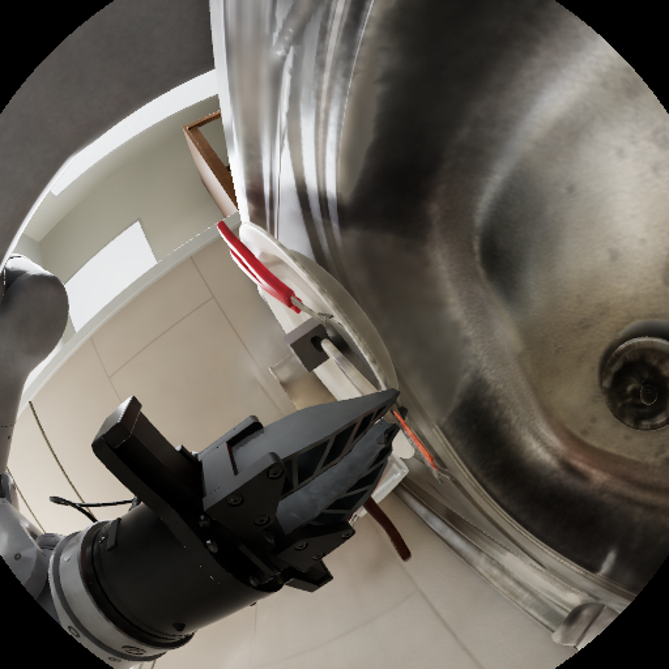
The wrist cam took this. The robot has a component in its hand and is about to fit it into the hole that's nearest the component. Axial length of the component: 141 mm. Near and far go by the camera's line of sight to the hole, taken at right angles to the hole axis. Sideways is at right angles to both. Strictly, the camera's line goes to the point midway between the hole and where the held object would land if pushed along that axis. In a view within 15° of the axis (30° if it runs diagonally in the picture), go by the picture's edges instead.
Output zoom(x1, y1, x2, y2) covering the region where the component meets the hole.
zoom(270, 270, 410, 410)
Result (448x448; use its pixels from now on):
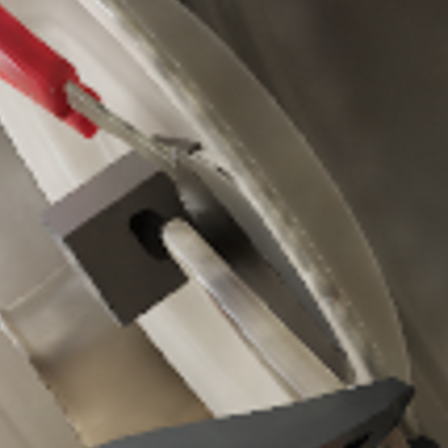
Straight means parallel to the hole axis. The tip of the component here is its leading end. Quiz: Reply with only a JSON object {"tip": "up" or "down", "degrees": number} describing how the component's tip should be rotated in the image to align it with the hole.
{"tip": "down", "degrees": 8}
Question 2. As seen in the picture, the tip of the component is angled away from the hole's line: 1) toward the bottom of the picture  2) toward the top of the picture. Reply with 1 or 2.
2
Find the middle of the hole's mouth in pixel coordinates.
(154, 235)
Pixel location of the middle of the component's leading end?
(181, 241)
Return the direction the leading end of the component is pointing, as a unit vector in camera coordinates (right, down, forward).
[-0.29, -0.28, 0.91]
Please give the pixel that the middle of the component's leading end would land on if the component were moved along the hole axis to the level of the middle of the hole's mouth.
(158, 228)
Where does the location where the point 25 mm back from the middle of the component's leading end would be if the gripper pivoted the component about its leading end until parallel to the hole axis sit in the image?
(219, 263)
